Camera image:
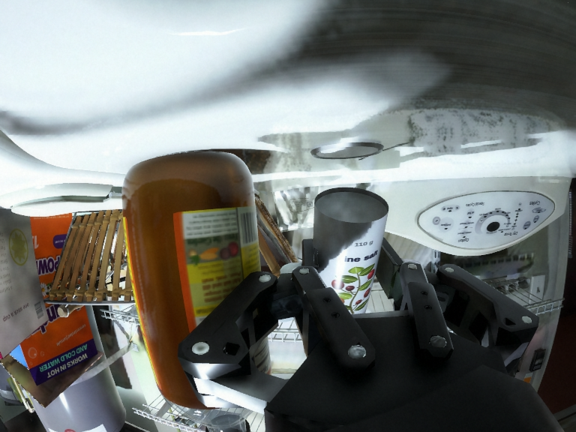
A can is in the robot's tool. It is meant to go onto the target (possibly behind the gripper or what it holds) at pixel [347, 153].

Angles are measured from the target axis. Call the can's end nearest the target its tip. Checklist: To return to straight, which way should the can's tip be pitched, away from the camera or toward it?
The tip should be pitched 27.0° away from the camera.

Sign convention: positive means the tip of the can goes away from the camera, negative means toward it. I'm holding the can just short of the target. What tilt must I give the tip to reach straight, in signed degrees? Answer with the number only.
27.0

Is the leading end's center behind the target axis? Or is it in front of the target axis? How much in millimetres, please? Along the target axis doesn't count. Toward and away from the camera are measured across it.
Hard to tell from this view: probably between 6 mm in front and 8 mm behind. A closer look or another angle would help.

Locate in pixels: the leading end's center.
(351, 202)

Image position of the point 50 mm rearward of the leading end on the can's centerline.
(343, 272)

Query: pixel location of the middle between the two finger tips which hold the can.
(343, 251)

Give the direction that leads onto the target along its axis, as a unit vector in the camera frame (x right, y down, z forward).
[-0.07, -1.00, -0.04]

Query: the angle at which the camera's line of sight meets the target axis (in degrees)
80.3°

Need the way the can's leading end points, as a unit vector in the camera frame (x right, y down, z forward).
[-0.02, -0.86, -0.51]

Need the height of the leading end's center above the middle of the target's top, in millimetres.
27 mm

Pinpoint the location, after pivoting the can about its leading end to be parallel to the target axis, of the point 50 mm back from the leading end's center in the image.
(355, 292)

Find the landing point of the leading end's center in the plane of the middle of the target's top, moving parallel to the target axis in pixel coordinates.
(348, 152)
